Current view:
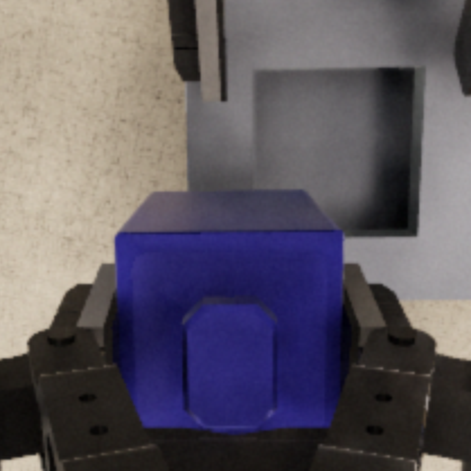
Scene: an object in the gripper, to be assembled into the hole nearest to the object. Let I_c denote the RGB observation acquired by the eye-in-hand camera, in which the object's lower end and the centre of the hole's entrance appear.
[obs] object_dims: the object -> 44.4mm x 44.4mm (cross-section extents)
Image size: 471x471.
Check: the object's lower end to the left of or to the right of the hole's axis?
left

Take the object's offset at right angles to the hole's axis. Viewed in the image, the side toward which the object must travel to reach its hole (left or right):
Right

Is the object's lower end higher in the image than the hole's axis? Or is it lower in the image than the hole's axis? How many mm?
lower, 31.2 mm

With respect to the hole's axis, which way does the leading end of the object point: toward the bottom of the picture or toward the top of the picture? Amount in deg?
0°

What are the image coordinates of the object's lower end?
(228, 267)

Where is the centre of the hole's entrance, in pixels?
(337, 154)

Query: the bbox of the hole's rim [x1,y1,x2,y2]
[252, 65, 426, 239]

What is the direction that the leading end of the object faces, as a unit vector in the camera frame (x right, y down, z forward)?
[0.01, -0.24, 0.97]

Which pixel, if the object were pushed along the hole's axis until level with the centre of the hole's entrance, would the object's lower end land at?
(229, 259)

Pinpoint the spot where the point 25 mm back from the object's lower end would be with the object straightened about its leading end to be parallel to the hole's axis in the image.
(227, 286)
